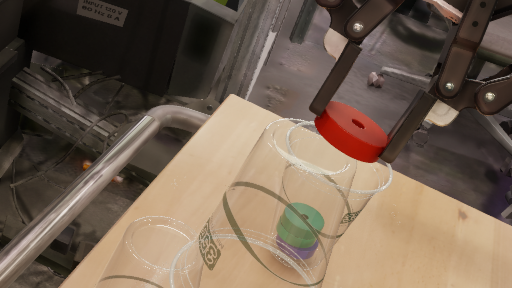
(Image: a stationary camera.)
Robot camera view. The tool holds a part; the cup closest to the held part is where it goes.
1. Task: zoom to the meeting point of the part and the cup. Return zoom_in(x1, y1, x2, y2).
zoom_in(240, 80, 430, 270)
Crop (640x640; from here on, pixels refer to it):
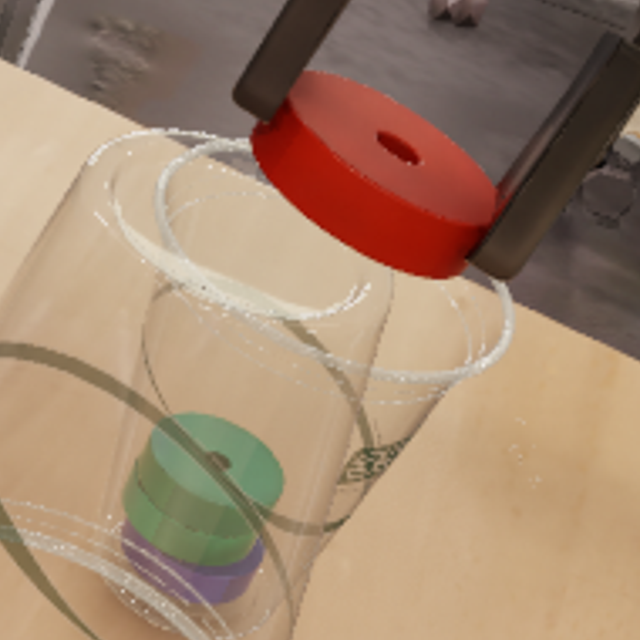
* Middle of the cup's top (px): (235, 237)
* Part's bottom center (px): (357, 200)
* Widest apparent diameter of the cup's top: 268 px
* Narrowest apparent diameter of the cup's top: 134 px
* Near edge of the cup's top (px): (203, 300)
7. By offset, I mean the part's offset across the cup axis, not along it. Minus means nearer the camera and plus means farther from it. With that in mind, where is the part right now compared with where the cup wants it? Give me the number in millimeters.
-9.3 mm
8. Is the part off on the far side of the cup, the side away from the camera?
No
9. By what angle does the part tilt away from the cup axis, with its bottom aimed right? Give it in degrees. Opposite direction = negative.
-8
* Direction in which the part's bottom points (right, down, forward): [-0.48, 0.78, 0.41]
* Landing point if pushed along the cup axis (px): (307, 305)
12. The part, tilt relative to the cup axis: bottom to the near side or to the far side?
Near side
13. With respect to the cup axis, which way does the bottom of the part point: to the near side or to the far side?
Near side
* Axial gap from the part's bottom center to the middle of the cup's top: 19.7 mm
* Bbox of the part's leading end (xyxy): [248, 123, 465, 281]
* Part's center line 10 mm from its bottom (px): (393, 146)
